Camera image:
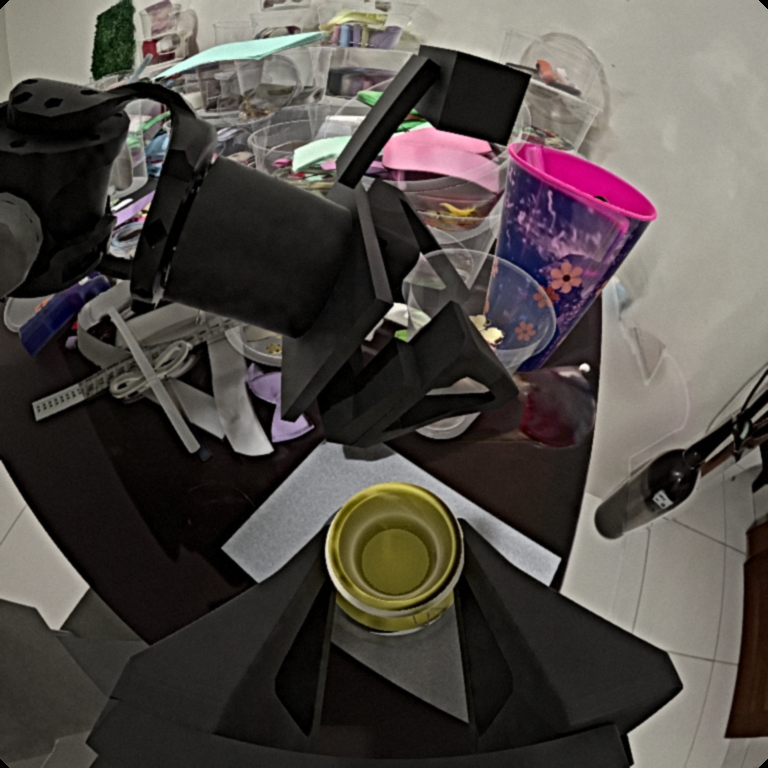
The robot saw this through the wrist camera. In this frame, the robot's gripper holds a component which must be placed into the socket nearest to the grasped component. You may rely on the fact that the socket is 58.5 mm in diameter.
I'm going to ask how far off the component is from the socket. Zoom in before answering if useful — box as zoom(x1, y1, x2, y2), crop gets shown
zoom(190, 430, 470, 710)
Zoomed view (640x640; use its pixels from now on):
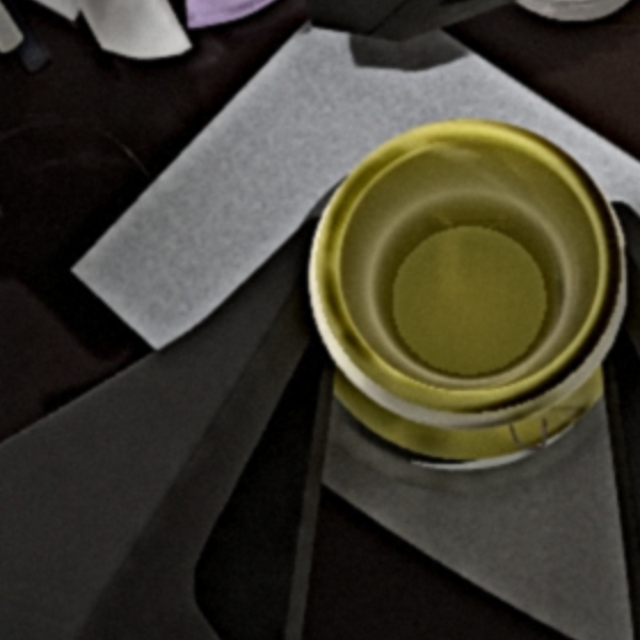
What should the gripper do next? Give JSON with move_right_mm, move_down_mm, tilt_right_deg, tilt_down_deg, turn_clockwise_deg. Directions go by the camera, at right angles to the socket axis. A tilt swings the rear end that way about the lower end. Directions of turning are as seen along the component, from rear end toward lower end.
{"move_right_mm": -0.5, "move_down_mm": 1.0, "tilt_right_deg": 9, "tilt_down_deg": -6, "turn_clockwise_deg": 0}
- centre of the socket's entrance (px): (462, 311)
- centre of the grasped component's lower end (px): (469, 301)
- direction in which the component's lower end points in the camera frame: [0.04, 0.52, 0.85]
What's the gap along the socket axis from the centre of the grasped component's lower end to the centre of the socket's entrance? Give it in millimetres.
Can't tell exactly when looking along the axis: roughly 2 to 19 mm. A side view would help.
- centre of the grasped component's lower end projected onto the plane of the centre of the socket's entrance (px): (464, 306)
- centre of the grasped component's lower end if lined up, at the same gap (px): (466, 307)
